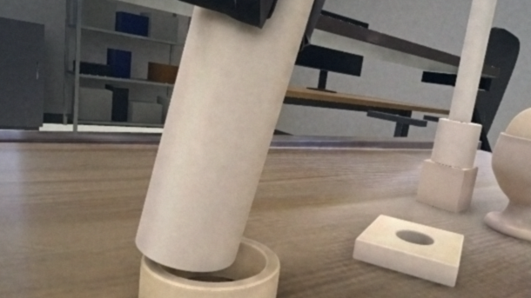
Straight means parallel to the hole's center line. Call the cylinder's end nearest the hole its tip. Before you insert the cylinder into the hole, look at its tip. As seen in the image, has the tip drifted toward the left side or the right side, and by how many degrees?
The left side, 9 degrees
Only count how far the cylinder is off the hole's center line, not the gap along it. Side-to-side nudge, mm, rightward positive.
8.0 mm
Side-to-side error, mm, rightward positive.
-8.0 mm
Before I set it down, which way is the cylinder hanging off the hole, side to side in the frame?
Left
